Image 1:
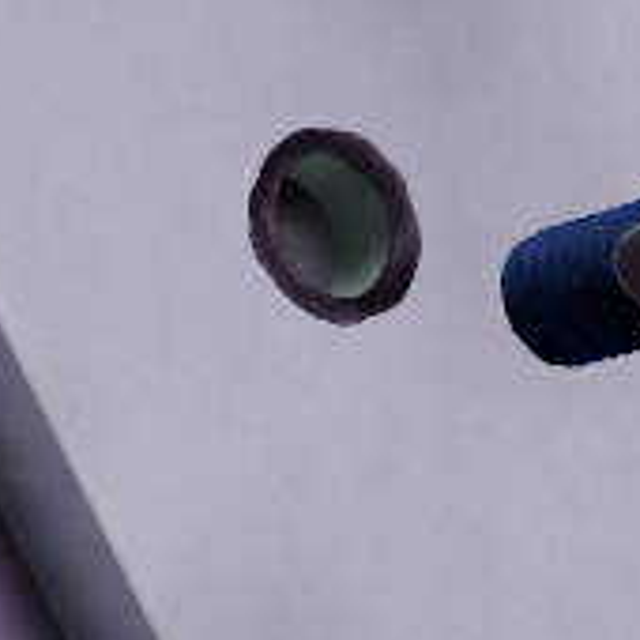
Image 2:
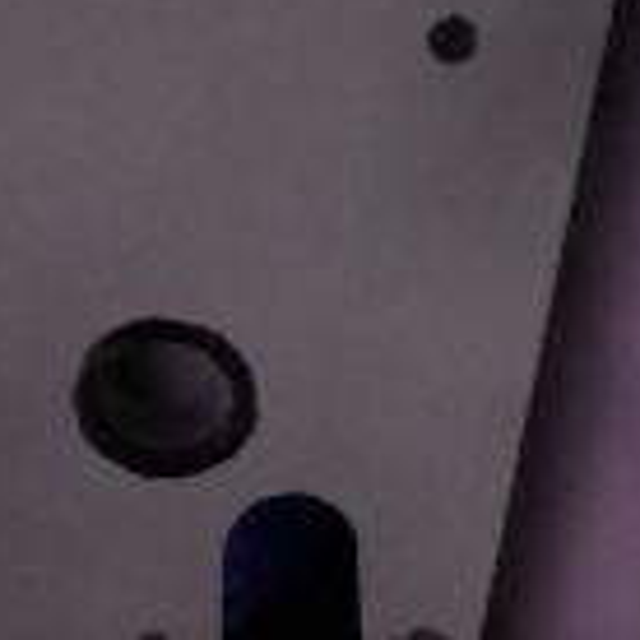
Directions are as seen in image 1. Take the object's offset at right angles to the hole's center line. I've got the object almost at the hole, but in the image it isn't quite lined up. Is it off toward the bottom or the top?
bottom
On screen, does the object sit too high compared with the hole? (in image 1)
No
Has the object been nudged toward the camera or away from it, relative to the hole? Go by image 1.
Toward it
